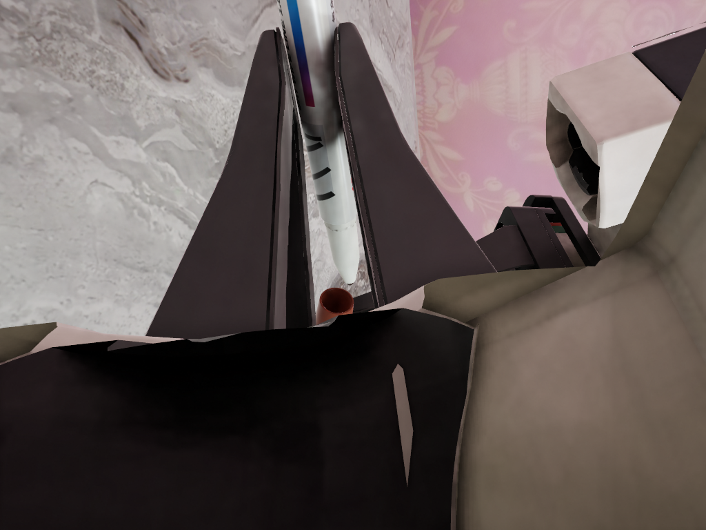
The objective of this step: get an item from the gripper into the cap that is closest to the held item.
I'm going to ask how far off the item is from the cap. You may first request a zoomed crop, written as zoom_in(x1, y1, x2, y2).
zoom_in(300, 230, 430, 360)
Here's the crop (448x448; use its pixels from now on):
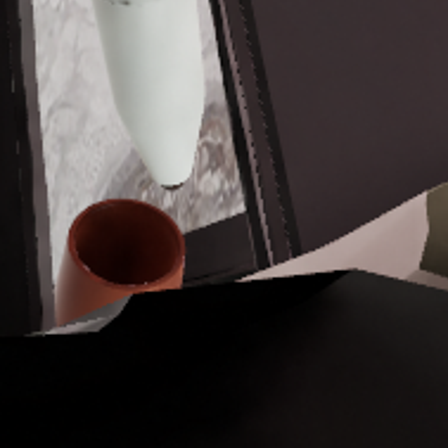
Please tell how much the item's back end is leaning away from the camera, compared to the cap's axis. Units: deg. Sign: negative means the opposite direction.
-6
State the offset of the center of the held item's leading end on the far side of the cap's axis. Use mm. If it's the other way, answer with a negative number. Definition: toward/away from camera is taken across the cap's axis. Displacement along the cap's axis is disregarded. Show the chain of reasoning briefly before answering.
Leading end at (173, 186), cap at (126, 242)
Gap along the axis ≈ 4.9 mm
Pushed straight in, it lands at (166, 221)
Its miss has a component of 28.7 px away from the camera
Scale that way ≈ 8.47 px/mm
Offset = 28.7 / 8.47 = 3.4 mm
Answer: 3.4
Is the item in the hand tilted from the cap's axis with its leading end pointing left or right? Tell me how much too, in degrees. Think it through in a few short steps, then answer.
Leading end at (173, 186)
20 mm back along its center line: (149, 38)
If it were straight, that would be at (208, 27)
The difference has a component of 55.0 px left
At about 12.31 px/mm, that's 55.0 / 12.31 = 4.5 mm
Its back end leans asin(4.5 / 20) = 13° that way, so its leading end points right
Answer: Right, 13°
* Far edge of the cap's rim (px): (135, 203)
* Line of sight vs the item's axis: 38°
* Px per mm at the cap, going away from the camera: 8.6
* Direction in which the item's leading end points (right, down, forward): [0.09, 0.63, 0.77]
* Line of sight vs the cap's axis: 40°
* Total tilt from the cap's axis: 14°
